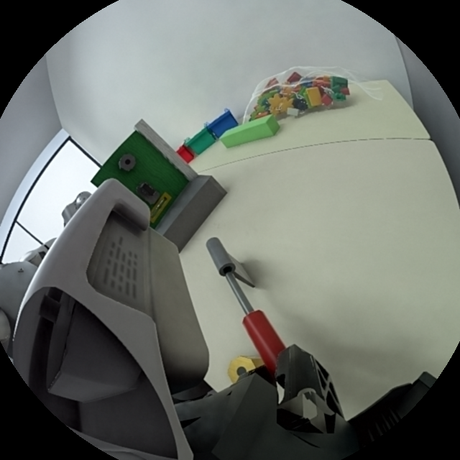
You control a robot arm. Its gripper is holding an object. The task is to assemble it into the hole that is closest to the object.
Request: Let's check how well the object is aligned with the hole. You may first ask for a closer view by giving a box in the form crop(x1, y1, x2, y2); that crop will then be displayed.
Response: crop(180, 230, 280, 330)
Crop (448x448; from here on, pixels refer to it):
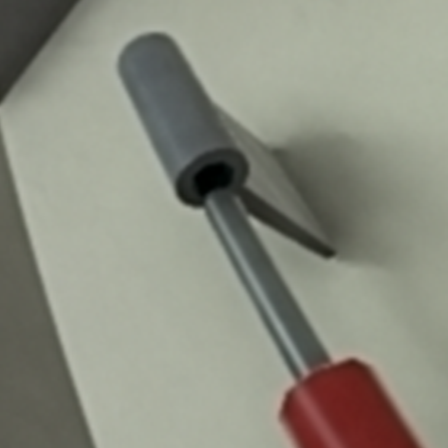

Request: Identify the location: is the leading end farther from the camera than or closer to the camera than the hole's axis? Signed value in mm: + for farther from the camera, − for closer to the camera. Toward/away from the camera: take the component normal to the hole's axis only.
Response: 4.5

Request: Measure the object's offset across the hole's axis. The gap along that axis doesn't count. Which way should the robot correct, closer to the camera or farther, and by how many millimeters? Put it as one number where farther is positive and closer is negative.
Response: -4.5 mm
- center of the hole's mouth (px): (212, 179)
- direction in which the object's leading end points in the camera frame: [-0.37, -0.48, 0.80]

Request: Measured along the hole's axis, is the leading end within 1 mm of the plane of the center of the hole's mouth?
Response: yes
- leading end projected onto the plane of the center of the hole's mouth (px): (215, 194)
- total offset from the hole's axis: 4.6 mm
